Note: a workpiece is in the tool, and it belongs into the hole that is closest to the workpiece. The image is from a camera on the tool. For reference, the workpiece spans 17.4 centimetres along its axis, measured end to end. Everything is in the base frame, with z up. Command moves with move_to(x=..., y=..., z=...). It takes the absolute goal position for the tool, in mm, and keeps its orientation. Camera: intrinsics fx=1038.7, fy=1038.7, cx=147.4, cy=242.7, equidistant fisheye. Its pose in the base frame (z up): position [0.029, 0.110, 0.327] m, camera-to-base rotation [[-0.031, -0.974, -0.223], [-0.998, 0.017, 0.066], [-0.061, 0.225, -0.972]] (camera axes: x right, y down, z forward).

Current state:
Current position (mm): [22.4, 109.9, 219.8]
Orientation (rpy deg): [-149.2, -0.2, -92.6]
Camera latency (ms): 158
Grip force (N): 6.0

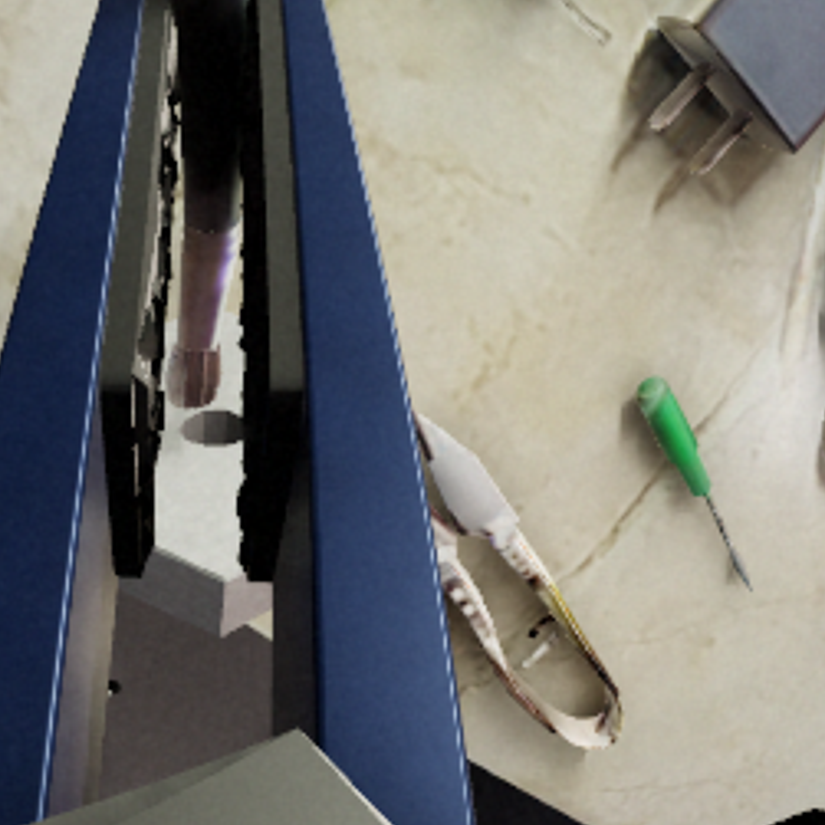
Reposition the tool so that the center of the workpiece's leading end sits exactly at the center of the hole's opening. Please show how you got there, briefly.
Now at [22.4, 109.9, 219.8]
Move by [-4.6, -3.9, -1.9]
x: 22.4 - 4.6 = 17.8
y: 109.9 - 3.9 = 106.0
z: 219.8 - 1.9 = 217.9
Answer: move_to(x=17.8, y=106.0, z=217.9)
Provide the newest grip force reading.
6.0 N
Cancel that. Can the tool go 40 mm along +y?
move_to(x=22.4, y=149.9, z=219.8)
